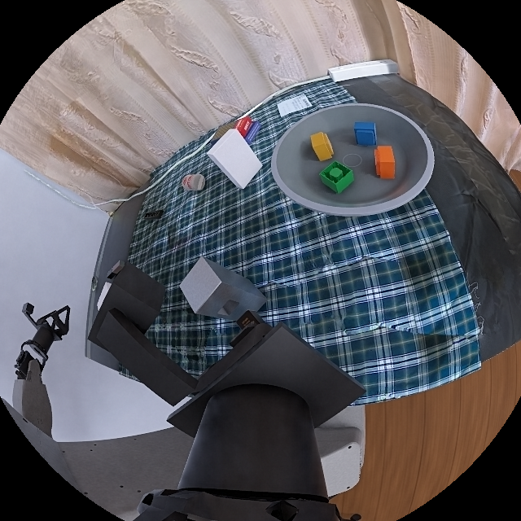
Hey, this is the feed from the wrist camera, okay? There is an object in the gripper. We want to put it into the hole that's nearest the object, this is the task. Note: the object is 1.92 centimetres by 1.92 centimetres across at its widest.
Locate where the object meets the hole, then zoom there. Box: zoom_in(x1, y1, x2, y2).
zoom_in(200, 260, 300, 360)
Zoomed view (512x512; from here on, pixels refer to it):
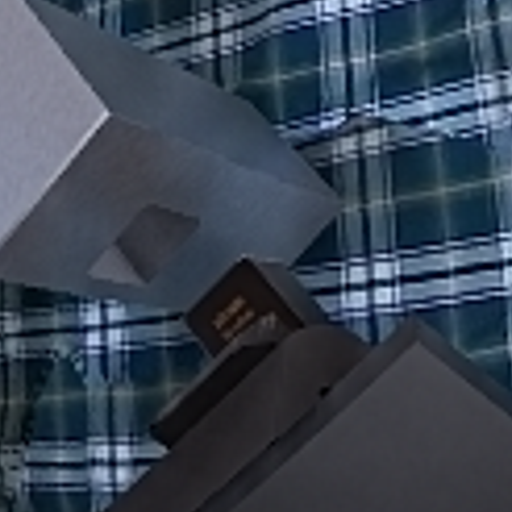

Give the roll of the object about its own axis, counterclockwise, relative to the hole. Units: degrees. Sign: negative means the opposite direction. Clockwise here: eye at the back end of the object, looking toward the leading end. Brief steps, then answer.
Across its leading end, its midline runs from (198, 317) to (261, 255)
Matched to the hole, that would run from (199, 317) to (261, 255)
So it's rolled about 1° clockwise
Final answer: -1

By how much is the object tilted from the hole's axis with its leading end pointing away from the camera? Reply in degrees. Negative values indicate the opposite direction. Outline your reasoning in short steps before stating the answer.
Leading end at (229, 286)
10 mm back along its center line: (260, 324)
If it were straight, that would be at (259, 322)
The difference has a component of 2.5 px farther from the camera
At about 2.04 px/mm, that's 2.5 / 2.04 = 1.2 mm
Its back end leans asin(1.2 / 10) = 7° that way, so its leading end points closer to the camera
Final answer: -7

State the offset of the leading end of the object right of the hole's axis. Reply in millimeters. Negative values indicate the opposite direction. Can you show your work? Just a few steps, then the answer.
Leading end at (229, 286), hole at (145, 247)
Gap along the axis ≈ 16.4 mm
Pushed straight in, it lands at (185, 231)
Its miss has a component of 40.7 px right
Scale that way ≈ 4.83 px/mm
Offset = 40.7 / 4.83 = 8.4 mm
Final answer: 8.4

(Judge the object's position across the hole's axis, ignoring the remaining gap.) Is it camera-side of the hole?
No.

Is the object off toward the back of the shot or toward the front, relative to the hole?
Toward the back

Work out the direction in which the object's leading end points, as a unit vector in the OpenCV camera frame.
[-0.62, -0.63, 0.47]
